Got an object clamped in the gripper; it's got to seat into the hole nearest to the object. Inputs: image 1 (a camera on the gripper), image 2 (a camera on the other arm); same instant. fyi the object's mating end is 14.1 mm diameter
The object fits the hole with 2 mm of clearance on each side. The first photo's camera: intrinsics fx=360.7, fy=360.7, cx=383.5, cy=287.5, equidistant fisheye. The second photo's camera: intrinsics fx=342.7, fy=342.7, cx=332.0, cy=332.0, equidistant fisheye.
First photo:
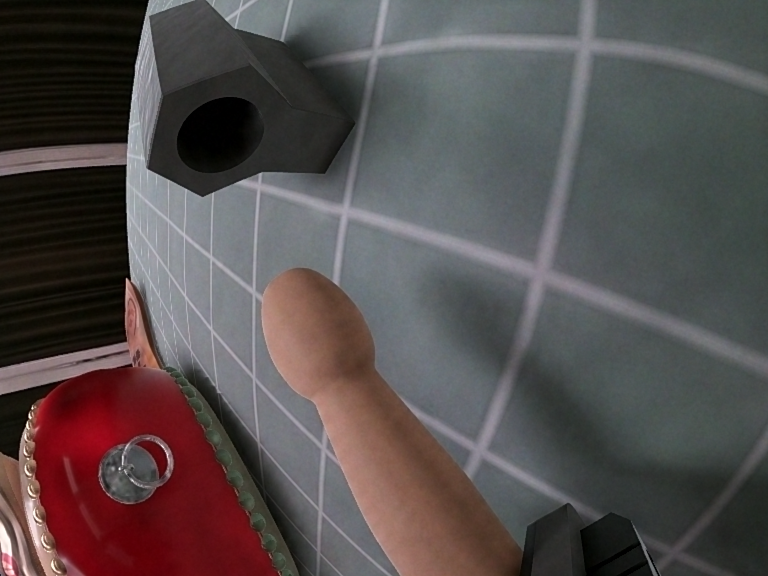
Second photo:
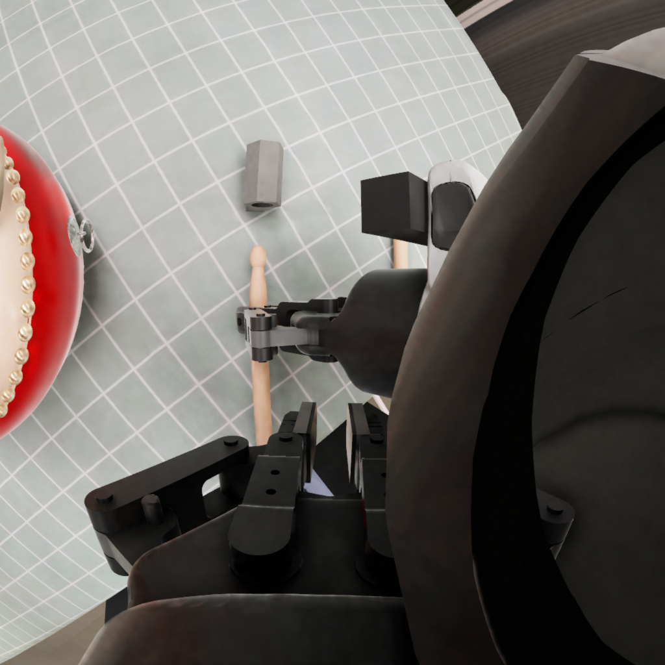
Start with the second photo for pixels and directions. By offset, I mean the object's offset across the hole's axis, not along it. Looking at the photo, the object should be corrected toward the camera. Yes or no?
Yes
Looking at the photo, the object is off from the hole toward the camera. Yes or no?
No
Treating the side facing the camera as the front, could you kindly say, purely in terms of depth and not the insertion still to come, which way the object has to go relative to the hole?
Toward the front
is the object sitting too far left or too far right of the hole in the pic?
too far left
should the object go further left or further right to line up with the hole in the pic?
further right
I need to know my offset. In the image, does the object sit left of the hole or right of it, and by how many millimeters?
Left of it, 2.4 mm
